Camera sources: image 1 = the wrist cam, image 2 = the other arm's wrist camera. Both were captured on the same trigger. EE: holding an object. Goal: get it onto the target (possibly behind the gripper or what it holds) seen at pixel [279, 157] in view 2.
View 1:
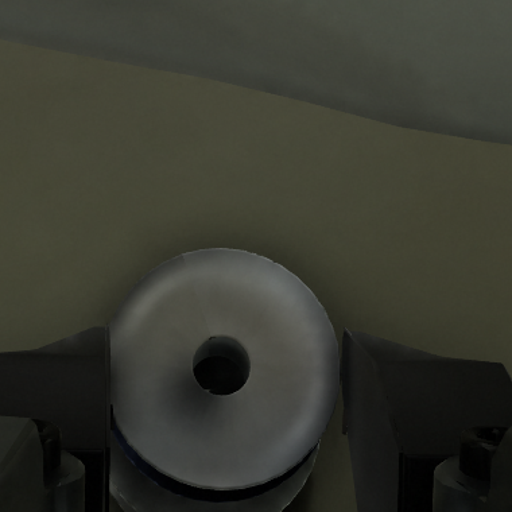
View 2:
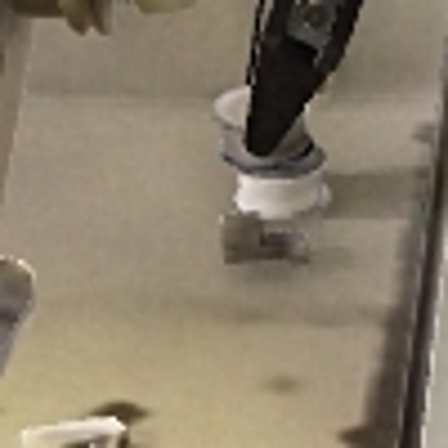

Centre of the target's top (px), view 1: [207, 417]
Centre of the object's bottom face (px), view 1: [216, 384]
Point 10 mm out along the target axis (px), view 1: [213, 404]
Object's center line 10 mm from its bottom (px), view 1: [221, 366]
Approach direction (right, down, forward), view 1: [-0.03, 0.39, 0.92]
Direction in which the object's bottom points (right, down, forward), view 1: [-0.01, 0.42, 0.91]
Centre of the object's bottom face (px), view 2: [265, 148]
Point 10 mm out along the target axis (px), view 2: [275, 117]
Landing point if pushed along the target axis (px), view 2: [266, 156]
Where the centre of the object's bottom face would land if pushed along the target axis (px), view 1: [215, 387]
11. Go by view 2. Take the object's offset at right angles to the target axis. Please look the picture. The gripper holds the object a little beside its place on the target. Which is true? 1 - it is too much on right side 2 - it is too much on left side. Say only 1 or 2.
2
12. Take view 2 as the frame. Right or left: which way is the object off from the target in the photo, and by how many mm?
Left, 3.3 mm
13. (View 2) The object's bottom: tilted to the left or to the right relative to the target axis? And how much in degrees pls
Right, 1.8 degrees
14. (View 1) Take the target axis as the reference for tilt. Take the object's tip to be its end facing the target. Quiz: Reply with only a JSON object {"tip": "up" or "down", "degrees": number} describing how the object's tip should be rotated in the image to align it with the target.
{"tip": "up", "degrees": 1.8}
